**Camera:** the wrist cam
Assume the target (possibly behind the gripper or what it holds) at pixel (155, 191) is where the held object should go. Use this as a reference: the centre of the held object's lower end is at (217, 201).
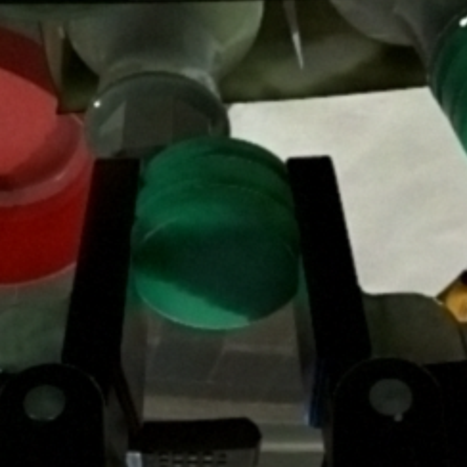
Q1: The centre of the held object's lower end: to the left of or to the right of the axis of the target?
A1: Right
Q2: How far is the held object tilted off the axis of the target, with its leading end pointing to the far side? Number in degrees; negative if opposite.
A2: 4
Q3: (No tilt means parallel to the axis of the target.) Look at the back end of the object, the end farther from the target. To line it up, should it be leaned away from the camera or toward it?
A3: Away
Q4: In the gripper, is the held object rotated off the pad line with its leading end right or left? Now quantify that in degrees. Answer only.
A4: 1 deg right
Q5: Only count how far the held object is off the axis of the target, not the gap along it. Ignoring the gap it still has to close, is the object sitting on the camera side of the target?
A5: Yes
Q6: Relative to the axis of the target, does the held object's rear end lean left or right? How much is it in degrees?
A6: 4 deg left
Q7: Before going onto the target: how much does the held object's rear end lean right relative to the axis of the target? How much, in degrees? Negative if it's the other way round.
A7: -4
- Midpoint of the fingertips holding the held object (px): (216, 197)
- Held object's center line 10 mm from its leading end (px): (216, 244)
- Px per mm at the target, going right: 6.2
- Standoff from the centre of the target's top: 4 mm
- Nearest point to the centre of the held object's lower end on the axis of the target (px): (155, 210)
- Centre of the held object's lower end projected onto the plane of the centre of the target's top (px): (215, 182)
